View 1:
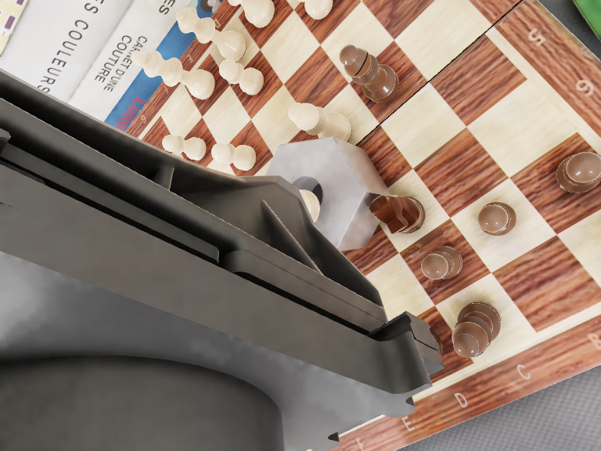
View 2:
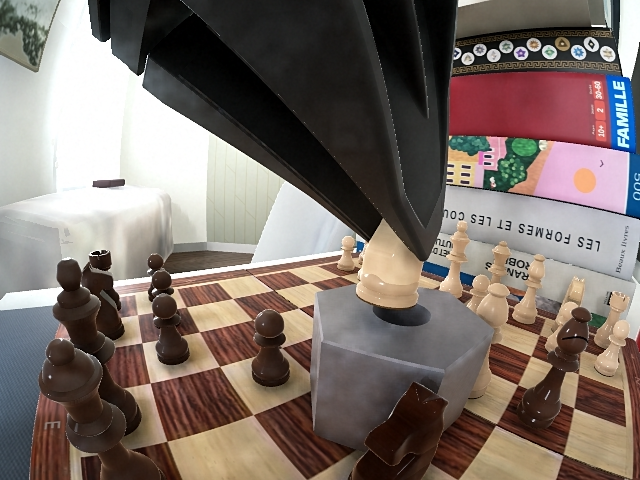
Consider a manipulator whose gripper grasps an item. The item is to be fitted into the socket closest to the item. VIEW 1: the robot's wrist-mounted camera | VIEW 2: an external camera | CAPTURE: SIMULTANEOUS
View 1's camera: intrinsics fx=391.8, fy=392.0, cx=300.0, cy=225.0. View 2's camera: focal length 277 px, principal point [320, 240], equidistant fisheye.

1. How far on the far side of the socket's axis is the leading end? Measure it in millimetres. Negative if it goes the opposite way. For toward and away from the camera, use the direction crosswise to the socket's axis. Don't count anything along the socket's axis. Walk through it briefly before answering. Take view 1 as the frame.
View 1: leading end at [303, 209], socket at [305, 195]
View 2: leading end at [386, 297], socket at [402, 311]
Let g be the gap along the axis, d the offset away from view 1's camera, and s the offset downward in view 1
s ≈ 6.5 mm
In view 1 it looks -0.1 mm out along the axis: 0.51 g + 0.86 d - 0.03 s = -0.1
In view 2 it looks 3.2 mm out along the axis: 0.91 g + 0.41 d - 0.13 s = 3.2
Solving: g = 6.0 mm, d = -3.4 mm
Answer: -3.4

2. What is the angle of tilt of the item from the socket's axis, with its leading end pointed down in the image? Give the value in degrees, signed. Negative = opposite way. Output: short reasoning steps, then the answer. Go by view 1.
Leading end at [303, 209]
10 mm back along its center line: [290, 207]
If it were straight, that would be at [291, 209]
The difference has a component of 1.3 px up in the image
At about 2.33 px/mm, that's 1.3 / 2.33 = 0.6 mm
Its tail end leans asin(0.6 / 10) = 3° that way, so its leading end points down in the image
Answer: 3

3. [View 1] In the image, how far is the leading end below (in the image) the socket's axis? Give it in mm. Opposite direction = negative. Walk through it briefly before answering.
Leading end at [303, 209], socket at [305, 195]
Gap along the axis ≈ 5.9 mm
Pushed straight in, it lands at [310, 210]
Its miss has a component of 13.9 px down in the image
Scale that way ≈ 2.15 px/mm
Offset = 13.9 / 2.15 = 6.5 mm
Answer: 6.5

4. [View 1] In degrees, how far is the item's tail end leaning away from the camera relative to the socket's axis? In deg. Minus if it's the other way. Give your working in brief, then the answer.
If it were straight, the item would be seen about 30° from end-on
It's seen about 34° from end-on
Its tail end leans 34 - 30 = 4° farther from the camera, so its leading end points closer to the camera
Answer: 4
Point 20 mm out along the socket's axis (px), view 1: [281, 193]
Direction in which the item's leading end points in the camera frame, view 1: [0.57, 0.06, 0.82]
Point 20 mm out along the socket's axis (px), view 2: [412, 248]
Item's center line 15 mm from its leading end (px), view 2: [395, 246]
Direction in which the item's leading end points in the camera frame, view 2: [-0.12, 0.98, 0.15]
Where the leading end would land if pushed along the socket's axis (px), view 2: [383, 315]

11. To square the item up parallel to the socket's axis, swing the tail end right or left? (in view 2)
Left

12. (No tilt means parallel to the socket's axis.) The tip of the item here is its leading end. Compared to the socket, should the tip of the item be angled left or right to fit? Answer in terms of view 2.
Right.

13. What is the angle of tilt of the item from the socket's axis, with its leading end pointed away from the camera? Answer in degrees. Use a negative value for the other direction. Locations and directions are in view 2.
-5

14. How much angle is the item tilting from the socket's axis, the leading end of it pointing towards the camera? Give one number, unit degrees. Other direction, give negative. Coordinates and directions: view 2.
5

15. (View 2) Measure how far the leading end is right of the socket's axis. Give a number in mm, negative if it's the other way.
-5.4

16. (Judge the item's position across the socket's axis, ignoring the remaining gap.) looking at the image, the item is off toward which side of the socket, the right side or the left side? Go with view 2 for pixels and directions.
the left side
